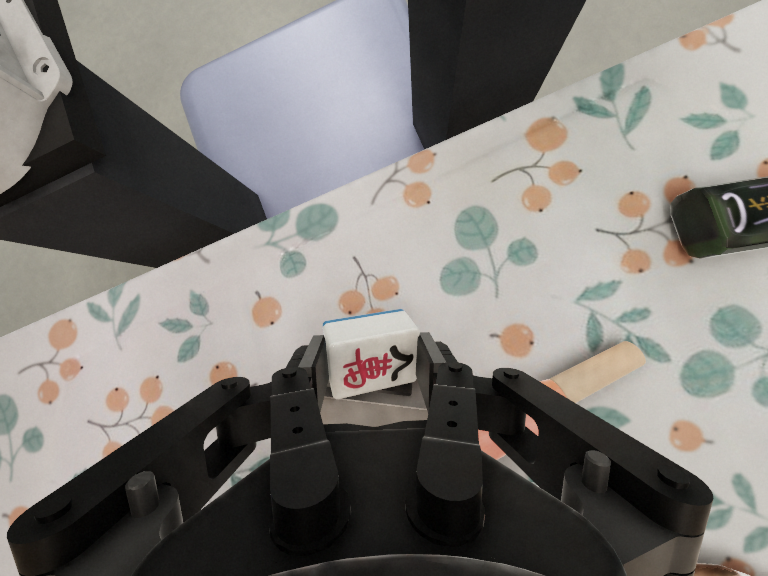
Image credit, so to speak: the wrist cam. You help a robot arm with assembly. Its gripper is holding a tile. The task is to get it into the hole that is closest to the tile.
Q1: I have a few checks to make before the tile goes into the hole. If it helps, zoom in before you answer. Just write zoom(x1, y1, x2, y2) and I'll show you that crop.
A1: zoom(290, 280, 460, 450)
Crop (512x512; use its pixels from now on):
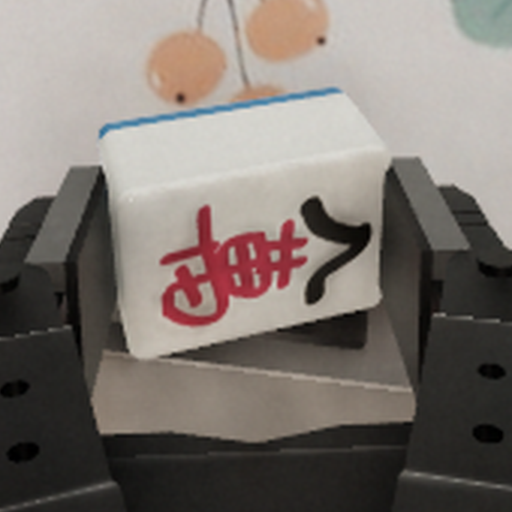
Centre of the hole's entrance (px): (243,288)
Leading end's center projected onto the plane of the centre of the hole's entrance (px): (245,299)
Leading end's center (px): (245,293)

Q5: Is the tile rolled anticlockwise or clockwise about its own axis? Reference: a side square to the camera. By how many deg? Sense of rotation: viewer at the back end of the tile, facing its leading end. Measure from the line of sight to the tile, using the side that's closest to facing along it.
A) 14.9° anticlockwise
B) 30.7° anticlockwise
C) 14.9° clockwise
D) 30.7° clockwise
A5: A

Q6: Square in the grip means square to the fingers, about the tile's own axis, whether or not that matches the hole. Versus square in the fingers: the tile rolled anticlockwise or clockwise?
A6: Anticlockwise
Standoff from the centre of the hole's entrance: 1.3 mm
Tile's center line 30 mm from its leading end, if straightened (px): (246,144)
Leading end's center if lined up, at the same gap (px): (243,283)

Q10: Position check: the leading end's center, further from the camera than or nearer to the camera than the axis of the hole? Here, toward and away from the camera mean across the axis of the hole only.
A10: Nearer

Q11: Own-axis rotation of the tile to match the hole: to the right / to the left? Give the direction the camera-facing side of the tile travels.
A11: Left

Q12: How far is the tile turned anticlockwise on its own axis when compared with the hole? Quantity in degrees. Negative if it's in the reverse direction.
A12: 25.9
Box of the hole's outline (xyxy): [100, 235, 373, 351]
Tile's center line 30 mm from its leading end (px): (241,146)
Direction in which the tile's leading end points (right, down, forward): [0.00, 0.90, 0.43]
